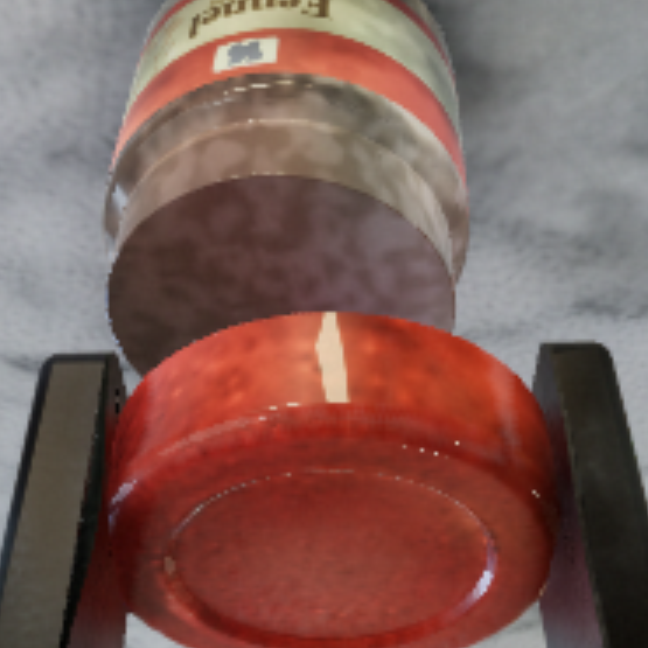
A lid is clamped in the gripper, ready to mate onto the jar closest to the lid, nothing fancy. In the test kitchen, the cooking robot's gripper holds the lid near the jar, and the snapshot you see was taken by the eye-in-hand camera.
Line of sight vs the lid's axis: 53 deg
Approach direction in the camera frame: [-0.04, -0.68, 0.73]
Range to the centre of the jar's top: 13.7 cm
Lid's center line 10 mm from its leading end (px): (333, 544)
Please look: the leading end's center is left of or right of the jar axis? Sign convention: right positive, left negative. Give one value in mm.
6.0
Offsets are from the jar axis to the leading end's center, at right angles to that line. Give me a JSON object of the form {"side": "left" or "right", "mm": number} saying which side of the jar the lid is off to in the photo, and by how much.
{"side": "right", "mm": 6.0}
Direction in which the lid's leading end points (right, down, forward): [-0.04, -0.73, 0.69]
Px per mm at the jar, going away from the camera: 6.4
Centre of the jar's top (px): (282, 316)
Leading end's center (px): (334, 460)
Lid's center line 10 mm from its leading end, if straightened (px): (333, 541)
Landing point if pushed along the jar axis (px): (335, 317)
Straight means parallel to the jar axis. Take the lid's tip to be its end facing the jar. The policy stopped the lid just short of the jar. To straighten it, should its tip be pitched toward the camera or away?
Its tip should be pitched away from the camera.
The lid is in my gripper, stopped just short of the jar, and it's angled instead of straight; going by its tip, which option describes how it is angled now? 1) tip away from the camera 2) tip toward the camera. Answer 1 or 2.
2
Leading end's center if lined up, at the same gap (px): (274, 460)
